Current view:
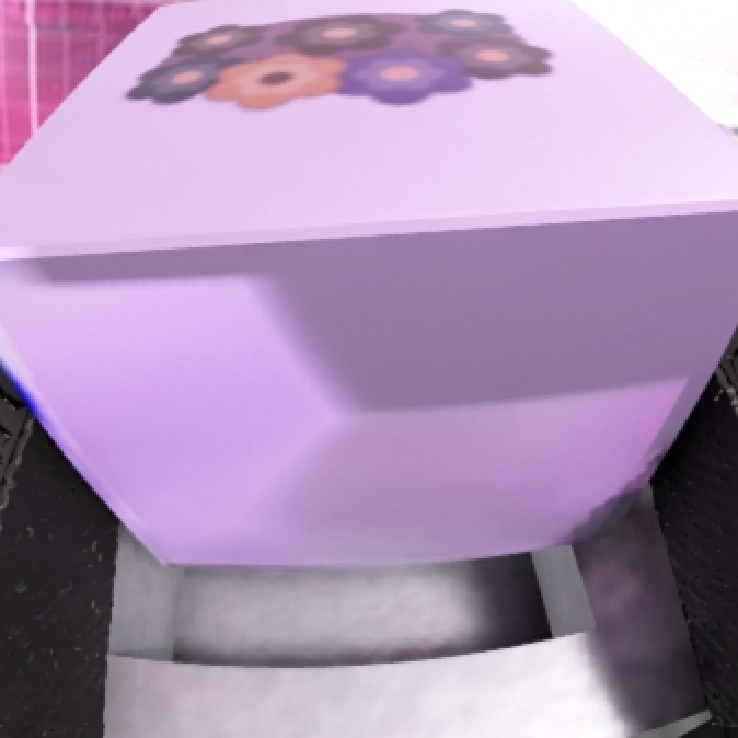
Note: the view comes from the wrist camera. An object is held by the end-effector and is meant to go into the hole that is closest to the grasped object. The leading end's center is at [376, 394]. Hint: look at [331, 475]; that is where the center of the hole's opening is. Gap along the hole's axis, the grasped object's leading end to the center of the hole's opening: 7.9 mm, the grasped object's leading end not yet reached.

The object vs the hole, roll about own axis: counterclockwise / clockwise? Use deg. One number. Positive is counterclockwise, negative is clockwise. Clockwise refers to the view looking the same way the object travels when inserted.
-1
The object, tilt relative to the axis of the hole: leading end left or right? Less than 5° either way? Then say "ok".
ok
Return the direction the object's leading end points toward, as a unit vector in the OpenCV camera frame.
[0.02, 0.79, 0.61]
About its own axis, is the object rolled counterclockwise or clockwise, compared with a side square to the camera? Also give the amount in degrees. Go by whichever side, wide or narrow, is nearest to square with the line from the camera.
Clockwise, 2°
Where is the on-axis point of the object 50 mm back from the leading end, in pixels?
[353, 136]
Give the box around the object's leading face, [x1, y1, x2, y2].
[164, 261, 612, 568]
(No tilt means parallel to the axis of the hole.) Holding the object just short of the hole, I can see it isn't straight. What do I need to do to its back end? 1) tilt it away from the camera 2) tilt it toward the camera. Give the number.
1
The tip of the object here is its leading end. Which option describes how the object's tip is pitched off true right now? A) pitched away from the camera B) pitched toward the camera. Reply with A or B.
A
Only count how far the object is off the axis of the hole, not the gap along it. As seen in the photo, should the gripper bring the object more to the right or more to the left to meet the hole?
It should bring it more to the left.
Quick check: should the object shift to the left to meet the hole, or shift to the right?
It should shift to the left.
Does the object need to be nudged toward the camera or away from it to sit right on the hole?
Toward it
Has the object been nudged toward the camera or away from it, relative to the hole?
Away from it
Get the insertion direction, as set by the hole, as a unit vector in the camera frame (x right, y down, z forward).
[0.06, 0.87, 0.49]
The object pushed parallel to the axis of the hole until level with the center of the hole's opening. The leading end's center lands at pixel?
[380, 424]
